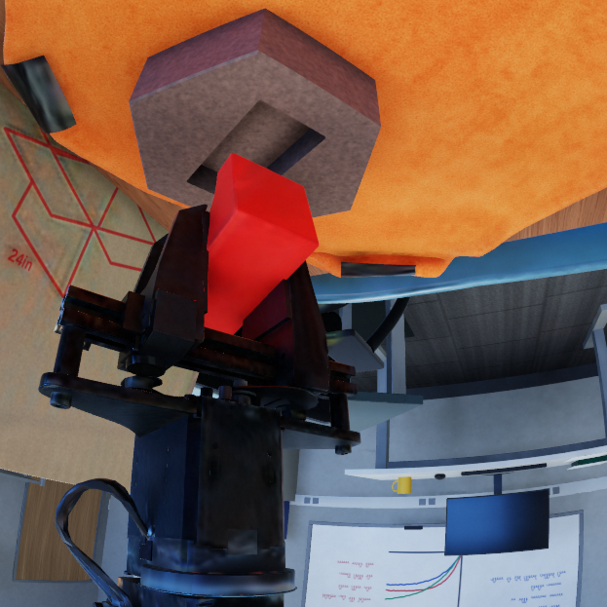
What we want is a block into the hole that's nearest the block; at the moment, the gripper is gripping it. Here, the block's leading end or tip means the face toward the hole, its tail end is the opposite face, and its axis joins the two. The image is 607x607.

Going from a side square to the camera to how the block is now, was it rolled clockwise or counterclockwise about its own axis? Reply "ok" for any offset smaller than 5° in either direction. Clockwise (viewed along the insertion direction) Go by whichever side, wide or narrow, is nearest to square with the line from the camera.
clockwise
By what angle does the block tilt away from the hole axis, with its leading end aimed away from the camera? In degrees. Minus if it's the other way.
16
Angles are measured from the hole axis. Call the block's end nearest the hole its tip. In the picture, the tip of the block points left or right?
left
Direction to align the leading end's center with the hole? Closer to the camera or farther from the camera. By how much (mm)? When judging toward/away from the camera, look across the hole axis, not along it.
closer, 2 mm
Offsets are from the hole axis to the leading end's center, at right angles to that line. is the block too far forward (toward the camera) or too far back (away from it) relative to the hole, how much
too far back, 2 mm
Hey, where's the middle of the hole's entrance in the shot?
(250, 160)
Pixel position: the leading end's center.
(225, 226)
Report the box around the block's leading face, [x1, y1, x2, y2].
[156, 150, 304, 285]
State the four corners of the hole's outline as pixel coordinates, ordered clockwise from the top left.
(259, 99), (326, 137), (243, 207), (185, 181)
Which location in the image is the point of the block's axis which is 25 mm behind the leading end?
(228, 278)
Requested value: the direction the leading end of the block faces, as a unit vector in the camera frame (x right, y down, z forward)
[-0.09, -0.70, 0.71]
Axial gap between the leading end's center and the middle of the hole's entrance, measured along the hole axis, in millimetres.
31 mm
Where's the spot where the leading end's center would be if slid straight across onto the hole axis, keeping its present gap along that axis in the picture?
(241, 225)
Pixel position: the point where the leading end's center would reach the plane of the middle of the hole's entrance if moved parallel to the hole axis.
(236, 162)
